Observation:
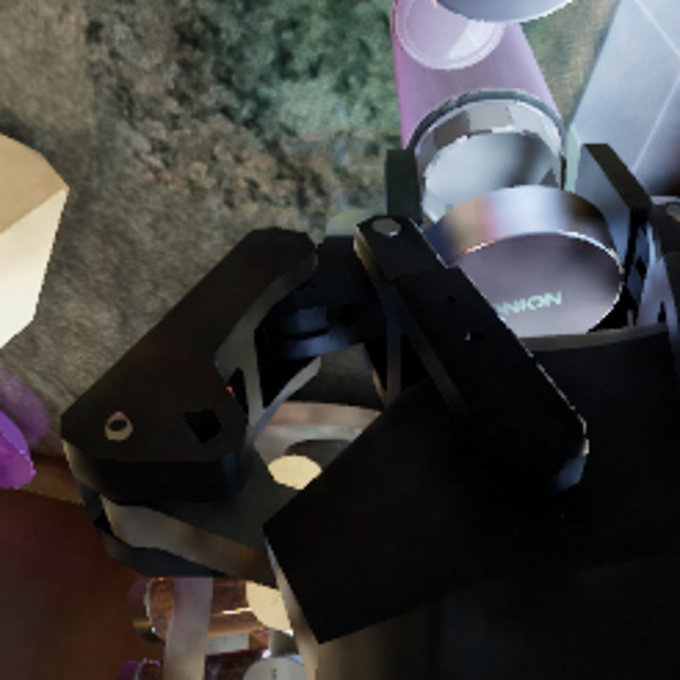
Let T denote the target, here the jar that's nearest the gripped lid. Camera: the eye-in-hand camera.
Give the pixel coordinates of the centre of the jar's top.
[494, 186]
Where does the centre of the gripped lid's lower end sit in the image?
[512, 258]
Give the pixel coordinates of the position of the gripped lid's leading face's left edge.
[415, 279]
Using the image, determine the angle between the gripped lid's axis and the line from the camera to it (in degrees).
51°
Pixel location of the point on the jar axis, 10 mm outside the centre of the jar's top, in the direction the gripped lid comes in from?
[501, 214]
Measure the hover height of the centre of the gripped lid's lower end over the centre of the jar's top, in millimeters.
25.8 mm
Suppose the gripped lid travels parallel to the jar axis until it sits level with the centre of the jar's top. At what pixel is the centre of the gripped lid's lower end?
[493, 180]
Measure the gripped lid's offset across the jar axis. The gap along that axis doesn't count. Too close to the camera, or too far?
Too close.
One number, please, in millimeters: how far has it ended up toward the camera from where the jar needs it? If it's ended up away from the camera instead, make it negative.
+2.1 mm
